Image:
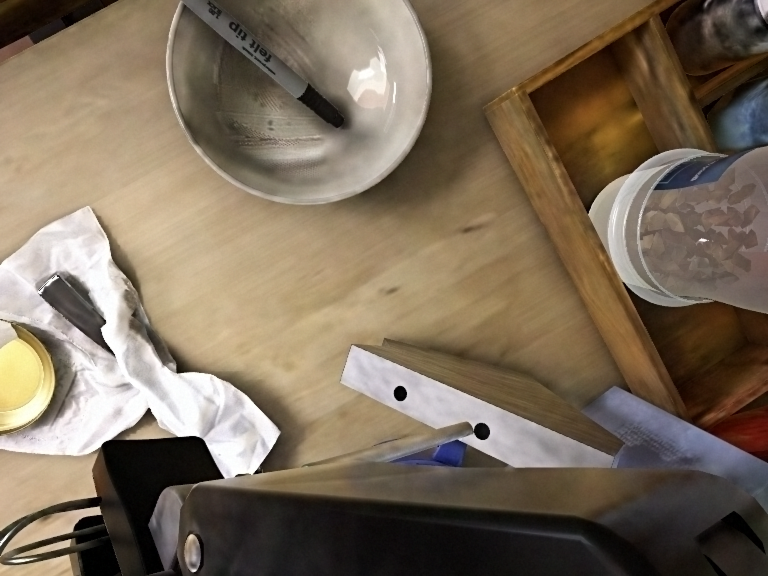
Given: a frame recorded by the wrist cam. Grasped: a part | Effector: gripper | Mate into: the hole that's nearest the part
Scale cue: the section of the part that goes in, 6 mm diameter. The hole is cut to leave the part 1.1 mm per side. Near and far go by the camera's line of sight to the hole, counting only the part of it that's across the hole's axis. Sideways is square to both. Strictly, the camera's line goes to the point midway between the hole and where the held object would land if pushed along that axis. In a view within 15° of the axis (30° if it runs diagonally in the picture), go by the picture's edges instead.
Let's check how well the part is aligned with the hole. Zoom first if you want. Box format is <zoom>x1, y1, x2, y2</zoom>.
<zoom>440, 360, 550, 470</zoom>
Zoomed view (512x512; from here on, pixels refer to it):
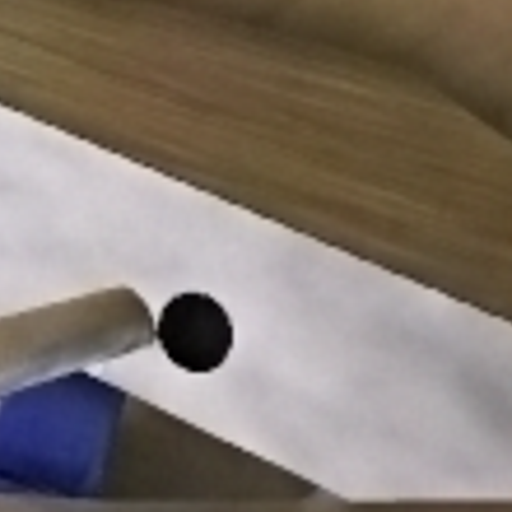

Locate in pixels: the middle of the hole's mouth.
[195, 332]

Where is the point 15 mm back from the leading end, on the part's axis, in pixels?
[70, 335]

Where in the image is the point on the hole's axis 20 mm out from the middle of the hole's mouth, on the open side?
[125, 355]

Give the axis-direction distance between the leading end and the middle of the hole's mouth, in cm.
2.93

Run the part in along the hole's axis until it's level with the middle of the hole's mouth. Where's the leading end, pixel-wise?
[247, 282]

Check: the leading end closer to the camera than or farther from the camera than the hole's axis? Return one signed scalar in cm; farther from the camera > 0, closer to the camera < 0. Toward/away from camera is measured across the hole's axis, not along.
-0.73

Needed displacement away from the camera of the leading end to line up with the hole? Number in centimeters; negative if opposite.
0.73

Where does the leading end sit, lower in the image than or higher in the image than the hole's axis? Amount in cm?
0.31 cm higher

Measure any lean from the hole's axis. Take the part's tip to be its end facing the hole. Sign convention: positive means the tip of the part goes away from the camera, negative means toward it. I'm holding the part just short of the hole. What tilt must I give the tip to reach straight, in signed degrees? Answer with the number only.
6

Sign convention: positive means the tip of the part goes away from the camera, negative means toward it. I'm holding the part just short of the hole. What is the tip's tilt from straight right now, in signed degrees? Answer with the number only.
-6

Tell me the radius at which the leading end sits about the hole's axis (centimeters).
0.79
